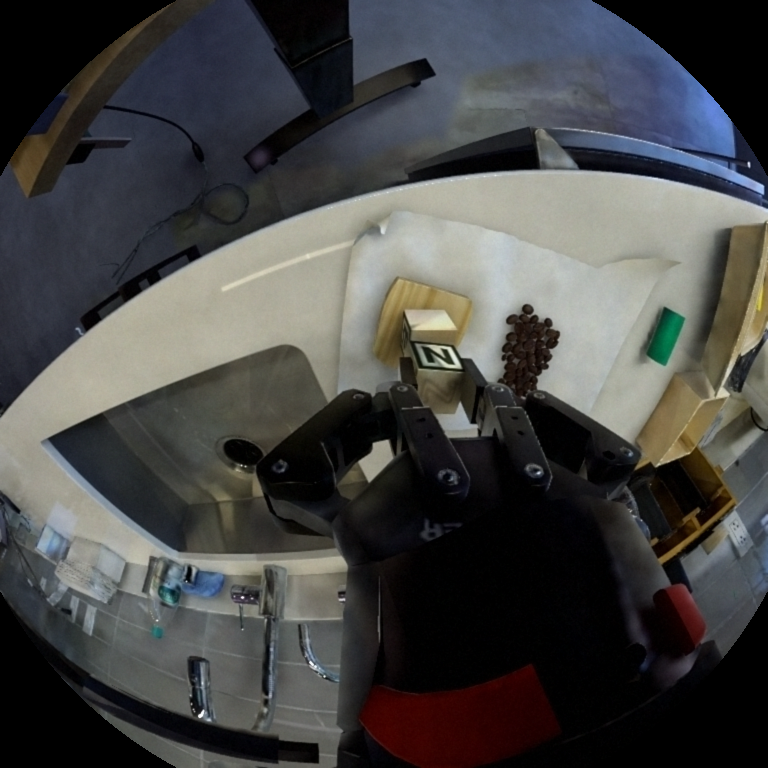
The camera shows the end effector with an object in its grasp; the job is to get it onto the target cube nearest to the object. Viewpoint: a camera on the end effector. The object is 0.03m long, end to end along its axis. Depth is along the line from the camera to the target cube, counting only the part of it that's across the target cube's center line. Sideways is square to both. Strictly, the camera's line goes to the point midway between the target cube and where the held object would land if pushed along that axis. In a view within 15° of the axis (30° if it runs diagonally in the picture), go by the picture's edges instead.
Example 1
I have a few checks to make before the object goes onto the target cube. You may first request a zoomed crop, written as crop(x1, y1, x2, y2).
crop(360, 280, 490, 410)
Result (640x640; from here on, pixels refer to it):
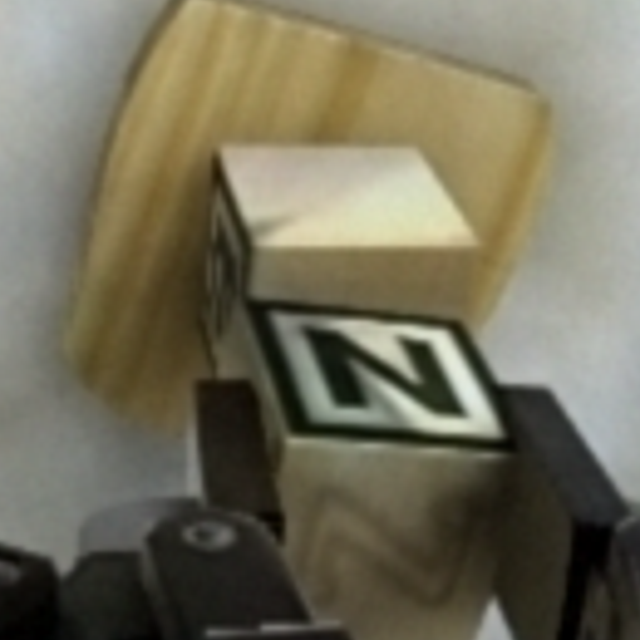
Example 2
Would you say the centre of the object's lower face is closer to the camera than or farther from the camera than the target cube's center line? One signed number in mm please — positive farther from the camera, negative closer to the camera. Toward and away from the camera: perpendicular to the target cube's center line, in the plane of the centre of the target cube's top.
4.3
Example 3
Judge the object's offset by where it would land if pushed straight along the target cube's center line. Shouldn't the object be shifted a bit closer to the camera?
Yes
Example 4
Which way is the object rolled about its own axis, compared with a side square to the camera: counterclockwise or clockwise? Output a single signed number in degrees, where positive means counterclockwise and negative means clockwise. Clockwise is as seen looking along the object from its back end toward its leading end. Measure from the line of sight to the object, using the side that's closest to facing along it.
-30
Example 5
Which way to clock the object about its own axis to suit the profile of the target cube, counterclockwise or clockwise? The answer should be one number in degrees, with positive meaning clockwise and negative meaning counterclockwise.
-6
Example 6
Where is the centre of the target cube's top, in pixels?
(353, 346)
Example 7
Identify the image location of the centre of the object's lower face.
(325, 406)
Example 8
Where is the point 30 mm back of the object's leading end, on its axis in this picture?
(379, 557)
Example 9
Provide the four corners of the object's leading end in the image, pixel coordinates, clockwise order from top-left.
(234, 293), (465, 317), (405, 508), (190, 493)
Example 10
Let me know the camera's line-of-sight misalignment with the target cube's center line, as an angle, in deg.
34 degrees
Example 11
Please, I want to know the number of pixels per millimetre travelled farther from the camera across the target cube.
6.6
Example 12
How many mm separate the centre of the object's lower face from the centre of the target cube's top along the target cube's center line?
4.0 mm
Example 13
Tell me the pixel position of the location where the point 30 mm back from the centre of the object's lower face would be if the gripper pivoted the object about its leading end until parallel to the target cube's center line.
(379, 555)
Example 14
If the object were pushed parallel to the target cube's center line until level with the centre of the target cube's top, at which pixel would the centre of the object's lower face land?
(319, 390)
